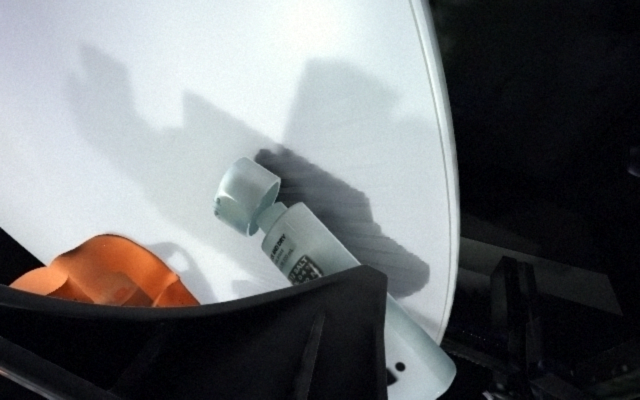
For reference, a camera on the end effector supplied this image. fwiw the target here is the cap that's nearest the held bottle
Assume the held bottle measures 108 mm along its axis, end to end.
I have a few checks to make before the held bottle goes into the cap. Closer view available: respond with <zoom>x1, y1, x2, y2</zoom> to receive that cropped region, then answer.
<zoom>210, 160, 360, 310</zoom>
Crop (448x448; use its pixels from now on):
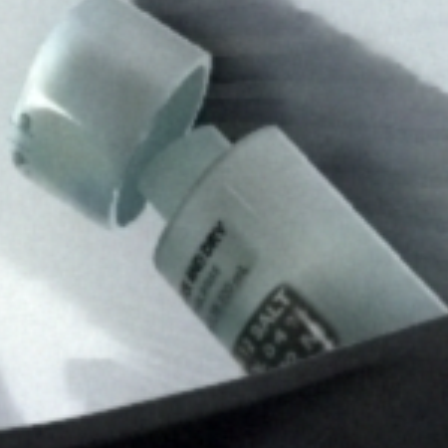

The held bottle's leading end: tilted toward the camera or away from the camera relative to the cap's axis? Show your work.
If it were straight, the held bottle would be seen about 80° from end-on
It's seen about 68° from end-on
Its rear end leans 80 - 68 = 12° toward the camera, so its leading end points away from the camera
Final answer: Away

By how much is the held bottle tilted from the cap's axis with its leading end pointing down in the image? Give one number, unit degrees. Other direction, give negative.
-14
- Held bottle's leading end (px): [178, 159]
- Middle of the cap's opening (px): [159, 149]
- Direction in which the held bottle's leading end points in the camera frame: [-0.67, -0.68, 0.30]
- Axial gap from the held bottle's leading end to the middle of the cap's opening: 4.1 mm
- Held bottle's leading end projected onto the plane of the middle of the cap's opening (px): [160, 148]
